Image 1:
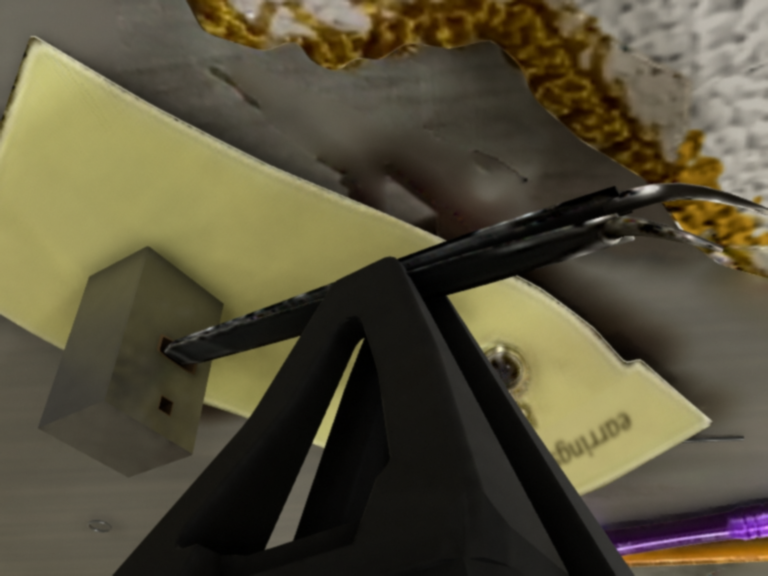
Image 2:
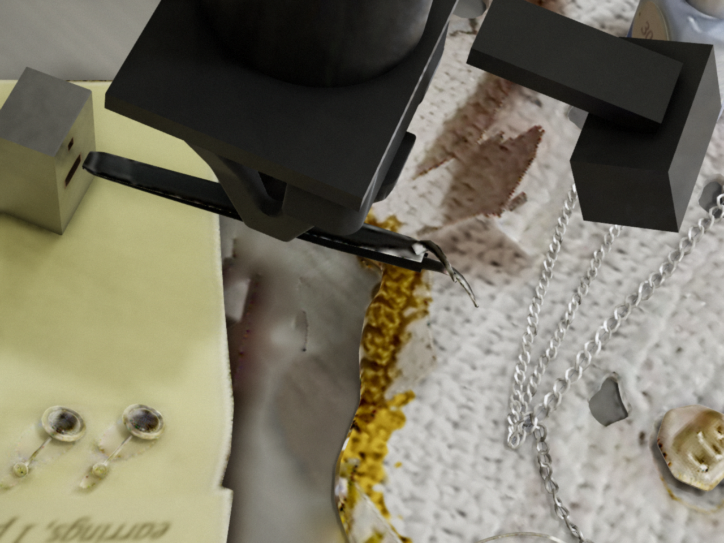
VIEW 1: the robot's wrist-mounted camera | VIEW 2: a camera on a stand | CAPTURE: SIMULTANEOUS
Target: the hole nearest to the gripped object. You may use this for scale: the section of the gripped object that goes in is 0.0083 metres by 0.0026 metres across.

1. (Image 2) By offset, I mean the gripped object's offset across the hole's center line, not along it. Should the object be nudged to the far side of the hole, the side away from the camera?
Yes
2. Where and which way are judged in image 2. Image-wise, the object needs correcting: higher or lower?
Lower
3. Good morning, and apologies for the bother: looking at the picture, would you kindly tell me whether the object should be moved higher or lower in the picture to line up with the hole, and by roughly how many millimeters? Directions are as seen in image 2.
Lower, by 4.4 mm
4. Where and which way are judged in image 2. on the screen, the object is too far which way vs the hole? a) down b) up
b
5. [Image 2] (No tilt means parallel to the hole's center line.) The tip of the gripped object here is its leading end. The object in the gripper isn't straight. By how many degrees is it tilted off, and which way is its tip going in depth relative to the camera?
6°, tip away from the camera
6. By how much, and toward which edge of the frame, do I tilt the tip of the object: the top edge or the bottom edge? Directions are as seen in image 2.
4° toward the top edge
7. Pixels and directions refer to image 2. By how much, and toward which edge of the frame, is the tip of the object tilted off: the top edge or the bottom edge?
4° toward the bottom edge
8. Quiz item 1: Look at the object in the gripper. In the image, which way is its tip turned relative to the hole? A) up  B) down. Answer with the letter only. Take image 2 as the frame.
B
